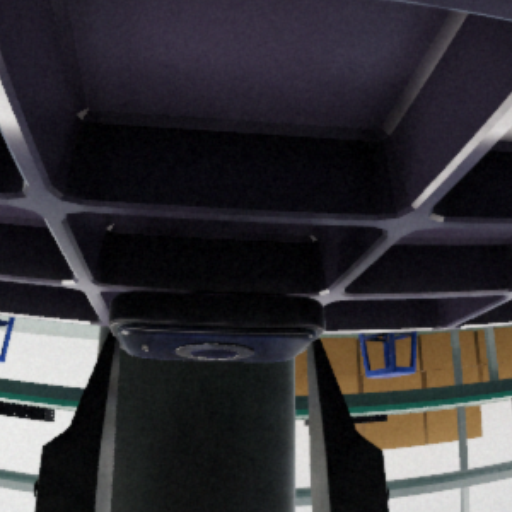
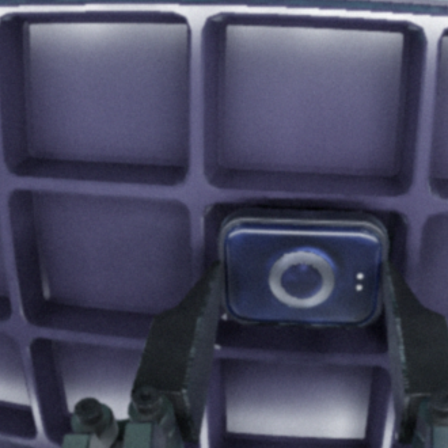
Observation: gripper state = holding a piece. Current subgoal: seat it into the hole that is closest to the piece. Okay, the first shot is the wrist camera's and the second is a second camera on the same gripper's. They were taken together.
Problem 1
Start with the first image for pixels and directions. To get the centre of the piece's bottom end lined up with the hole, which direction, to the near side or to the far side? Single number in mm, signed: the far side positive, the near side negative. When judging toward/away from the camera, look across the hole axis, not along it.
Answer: -12

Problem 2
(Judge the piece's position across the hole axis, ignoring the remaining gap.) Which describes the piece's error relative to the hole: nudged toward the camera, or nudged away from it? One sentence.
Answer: It's nudged away from the camera.

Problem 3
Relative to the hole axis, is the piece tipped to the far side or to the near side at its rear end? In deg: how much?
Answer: 3.5 degrees to the near side

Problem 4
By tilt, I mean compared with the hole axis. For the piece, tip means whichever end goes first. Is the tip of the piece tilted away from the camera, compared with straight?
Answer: Yes

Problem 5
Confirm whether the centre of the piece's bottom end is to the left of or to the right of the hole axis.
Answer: Left

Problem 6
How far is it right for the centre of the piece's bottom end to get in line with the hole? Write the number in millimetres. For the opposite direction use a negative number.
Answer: 1

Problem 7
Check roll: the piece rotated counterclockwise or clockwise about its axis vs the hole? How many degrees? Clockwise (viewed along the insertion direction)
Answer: 0.7 degrees counterclockwise

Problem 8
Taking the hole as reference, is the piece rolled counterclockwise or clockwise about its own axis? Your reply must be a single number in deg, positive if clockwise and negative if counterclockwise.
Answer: -0.7
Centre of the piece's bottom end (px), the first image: (215, 314)
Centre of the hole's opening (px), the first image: (218, 265)
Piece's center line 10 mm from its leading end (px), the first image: (214, 351)
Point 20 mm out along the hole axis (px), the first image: (217, 346)
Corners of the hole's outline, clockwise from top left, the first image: (57, 210), (395, 227), (323, 296), (93, 286)
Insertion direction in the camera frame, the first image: [0.01, -0.87, 0.50]
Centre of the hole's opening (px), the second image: (302, 284)
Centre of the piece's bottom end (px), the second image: (302, 264)
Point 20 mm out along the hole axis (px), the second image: (301, 314)
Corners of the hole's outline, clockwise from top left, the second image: (201, 201), (411, 211), (394, 357), (204, 347)
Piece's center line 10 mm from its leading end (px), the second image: (301, 280)
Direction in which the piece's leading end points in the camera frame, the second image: [0.03, -0.32, 0.95]
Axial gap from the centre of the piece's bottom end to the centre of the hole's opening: 9 mm
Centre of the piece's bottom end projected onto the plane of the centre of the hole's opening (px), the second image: (303, 252)
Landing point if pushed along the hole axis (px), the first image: (215, 279)

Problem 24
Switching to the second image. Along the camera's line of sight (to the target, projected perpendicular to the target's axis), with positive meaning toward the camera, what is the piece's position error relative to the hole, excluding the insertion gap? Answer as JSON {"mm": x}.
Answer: {"mm": 12}
